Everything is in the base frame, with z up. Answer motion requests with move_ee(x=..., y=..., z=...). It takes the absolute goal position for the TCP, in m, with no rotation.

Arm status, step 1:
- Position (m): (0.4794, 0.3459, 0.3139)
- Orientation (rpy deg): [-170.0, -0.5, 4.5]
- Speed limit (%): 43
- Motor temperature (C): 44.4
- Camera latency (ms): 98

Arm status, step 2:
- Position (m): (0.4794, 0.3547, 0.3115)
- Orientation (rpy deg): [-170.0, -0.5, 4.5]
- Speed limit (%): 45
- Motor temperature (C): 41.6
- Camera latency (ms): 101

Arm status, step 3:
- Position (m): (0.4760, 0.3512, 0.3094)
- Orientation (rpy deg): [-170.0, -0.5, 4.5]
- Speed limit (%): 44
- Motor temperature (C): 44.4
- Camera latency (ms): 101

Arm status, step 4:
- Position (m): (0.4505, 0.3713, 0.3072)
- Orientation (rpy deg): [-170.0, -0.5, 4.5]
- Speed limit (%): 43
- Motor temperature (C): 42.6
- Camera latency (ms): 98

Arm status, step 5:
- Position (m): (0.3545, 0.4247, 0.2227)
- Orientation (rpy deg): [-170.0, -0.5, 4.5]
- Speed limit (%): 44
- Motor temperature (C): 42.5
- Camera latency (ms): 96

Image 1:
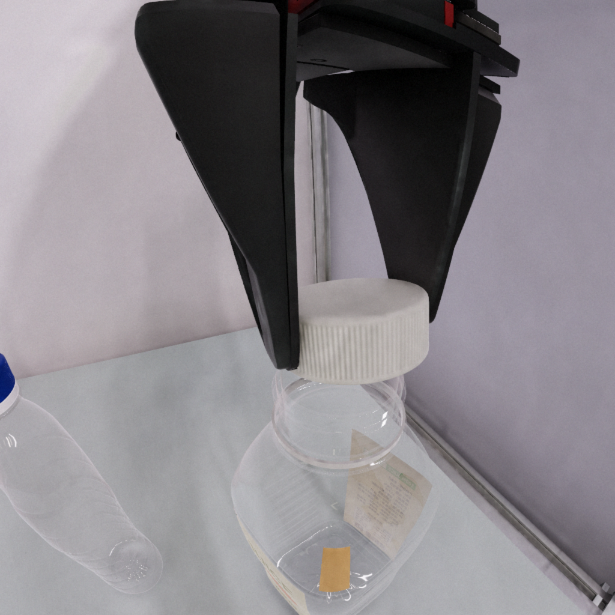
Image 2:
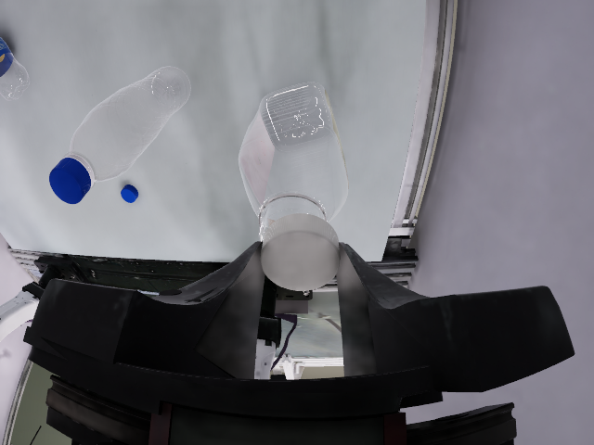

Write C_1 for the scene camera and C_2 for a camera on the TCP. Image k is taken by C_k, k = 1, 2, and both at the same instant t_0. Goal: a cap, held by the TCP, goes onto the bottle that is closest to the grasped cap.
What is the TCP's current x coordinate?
0.3545
